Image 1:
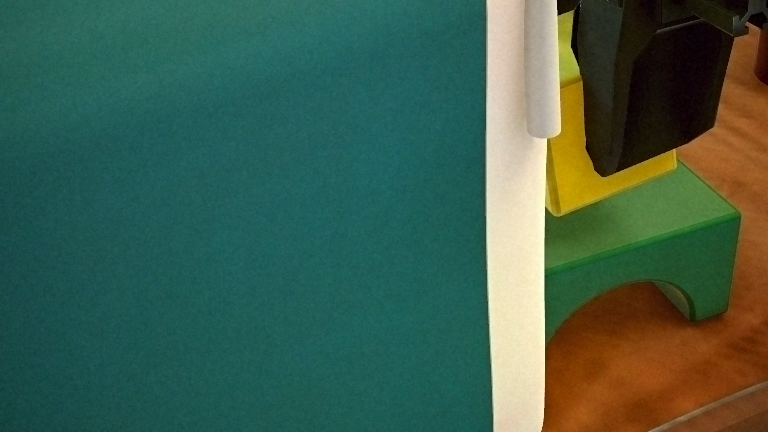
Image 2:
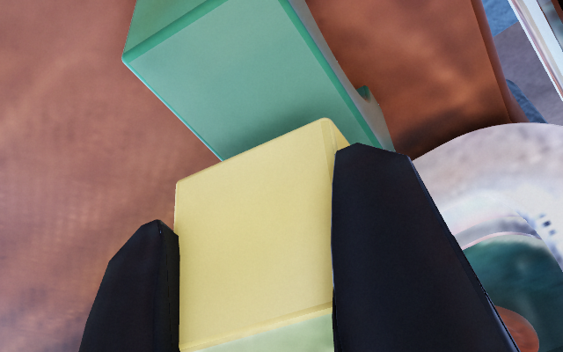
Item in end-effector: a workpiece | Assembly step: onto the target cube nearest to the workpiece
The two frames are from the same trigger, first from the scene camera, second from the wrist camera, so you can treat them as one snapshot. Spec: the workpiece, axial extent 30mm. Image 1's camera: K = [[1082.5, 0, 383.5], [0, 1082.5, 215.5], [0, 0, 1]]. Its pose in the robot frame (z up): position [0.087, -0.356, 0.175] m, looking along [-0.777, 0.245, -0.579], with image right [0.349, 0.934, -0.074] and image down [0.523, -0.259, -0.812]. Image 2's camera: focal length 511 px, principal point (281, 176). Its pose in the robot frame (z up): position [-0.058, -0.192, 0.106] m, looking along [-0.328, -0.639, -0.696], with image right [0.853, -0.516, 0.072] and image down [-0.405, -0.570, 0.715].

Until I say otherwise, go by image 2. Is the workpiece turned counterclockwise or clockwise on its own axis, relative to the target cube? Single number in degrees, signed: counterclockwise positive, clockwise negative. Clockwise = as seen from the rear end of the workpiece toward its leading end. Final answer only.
-1
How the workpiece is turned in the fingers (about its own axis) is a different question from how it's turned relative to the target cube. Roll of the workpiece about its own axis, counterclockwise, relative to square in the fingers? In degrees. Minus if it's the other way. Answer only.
0
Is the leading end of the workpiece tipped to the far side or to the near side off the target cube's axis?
near side
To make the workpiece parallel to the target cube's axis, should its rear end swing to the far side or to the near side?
near side
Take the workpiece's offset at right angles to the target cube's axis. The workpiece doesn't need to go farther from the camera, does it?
No, it doesn't.
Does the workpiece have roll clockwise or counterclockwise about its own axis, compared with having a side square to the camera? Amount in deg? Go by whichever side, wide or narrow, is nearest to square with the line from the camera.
counterclockwise, 26°
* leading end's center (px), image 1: (584, 164)
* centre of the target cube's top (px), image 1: (590, 213)
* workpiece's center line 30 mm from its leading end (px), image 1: (567, 41)
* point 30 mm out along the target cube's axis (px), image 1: (595, 97)
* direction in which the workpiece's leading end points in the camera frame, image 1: [0.21, 0.81, 0.55]
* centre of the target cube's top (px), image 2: (284, 134)
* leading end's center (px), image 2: (289, 189)
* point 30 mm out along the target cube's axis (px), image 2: (298, 260)
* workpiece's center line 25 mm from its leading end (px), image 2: (303, 323)
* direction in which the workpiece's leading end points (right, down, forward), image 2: [-0.08, -0.81, 0.59]
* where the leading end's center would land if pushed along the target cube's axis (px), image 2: (283, 141)
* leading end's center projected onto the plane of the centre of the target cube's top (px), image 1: (582, 212)
